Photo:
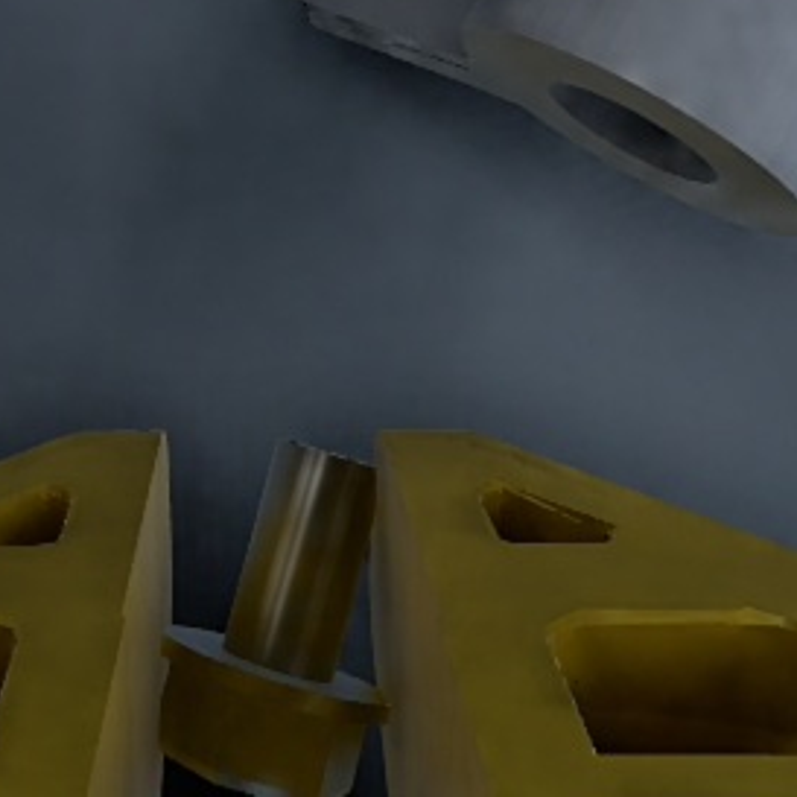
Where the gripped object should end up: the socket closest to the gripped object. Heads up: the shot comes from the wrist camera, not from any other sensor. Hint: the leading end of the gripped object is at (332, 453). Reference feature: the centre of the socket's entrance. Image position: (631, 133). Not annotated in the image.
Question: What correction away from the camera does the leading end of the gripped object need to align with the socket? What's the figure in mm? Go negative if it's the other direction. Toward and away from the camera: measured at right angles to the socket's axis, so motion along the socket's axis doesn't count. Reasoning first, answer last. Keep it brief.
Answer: Leading end at (332, 453), socket at (631, 133)
Gap along the axis ≈ 21.7 mm
Pushed straight in, it lands at (534, 110)
Its miss has a component of 28.4 px away from the camera
Scale that way ≈ 3.79 px/mm
Offset = 28.4 / 3.79 = 7.5 mm
So: -7.5

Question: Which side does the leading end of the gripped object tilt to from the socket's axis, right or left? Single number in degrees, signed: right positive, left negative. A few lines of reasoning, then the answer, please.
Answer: Leading end at (332, 453)
10 mm back along its center line: (282, 644)
If it were straight, that would be at (233, 621)
The difference has a component of 53.7 px right
At about 19.59 px/mm, that's 53.7 / 19.59 = 2.7 mm
Its tail end leans asin(2.7 / 10) = 16° that way, so its leading end points left
So: -16

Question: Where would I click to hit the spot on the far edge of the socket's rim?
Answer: (619, 148)

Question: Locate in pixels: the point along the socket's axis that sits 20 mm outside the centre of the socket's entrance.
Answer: (431, 479)

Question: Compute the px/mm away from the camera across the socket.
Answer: 4.1

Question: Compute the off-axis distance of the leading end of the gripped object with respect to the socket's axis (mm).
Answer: 9.0 mm
